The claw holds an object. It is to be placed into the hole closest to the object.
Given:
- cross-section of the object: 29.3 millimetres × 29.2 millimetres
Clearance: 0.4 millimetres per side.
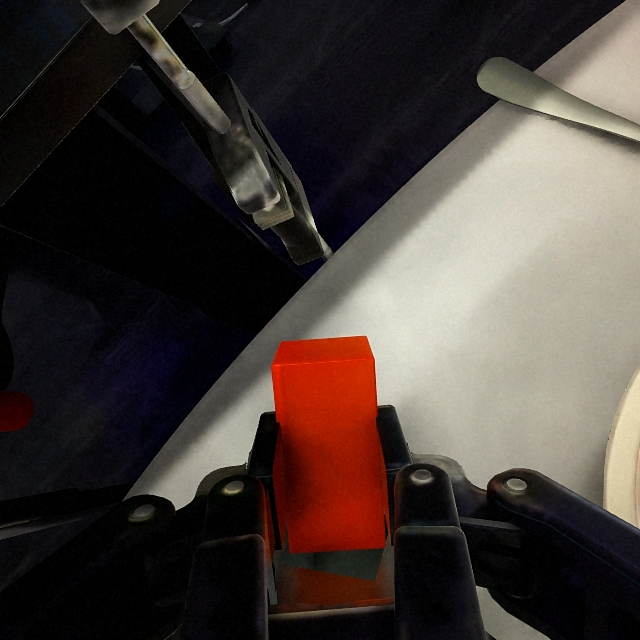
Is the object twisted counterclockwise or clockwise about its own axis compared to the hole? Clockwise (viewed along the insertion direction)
counterclockwise
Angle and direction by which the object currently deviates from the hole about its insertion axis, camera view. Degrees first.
17.0° counterclockwise
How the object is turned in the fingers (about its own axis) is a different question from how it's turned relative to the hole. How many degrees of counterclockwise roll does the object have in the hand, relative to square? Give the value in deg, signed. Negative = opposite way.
-0.7
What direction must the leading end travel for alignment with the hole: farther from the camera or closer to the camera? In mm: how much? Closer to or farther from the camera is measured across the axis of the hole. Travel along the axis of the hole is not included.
4.9 mm closer
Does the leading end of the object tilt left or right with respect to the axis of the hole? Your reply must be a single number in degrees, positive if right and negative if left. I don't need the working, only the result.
0.6
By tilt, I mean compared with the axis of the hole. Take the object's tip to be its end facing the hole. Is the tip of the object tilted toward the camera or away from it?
toward
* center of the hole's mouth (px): (338, 537)
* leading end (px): (337, 523)
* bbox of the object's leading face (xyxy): [289, 497, 386, 554]
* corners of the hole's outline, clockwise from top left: (309, 503), (393, 515), (375, 581), (277, 563)
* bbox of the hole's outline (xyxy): [277, 503, 393, 581]
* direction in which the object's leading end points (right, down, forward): [0.08, 0.98, 0.19]
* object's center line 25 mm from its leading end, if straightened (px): (332, 455)
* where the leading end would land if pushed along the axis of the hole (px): (337, 527)
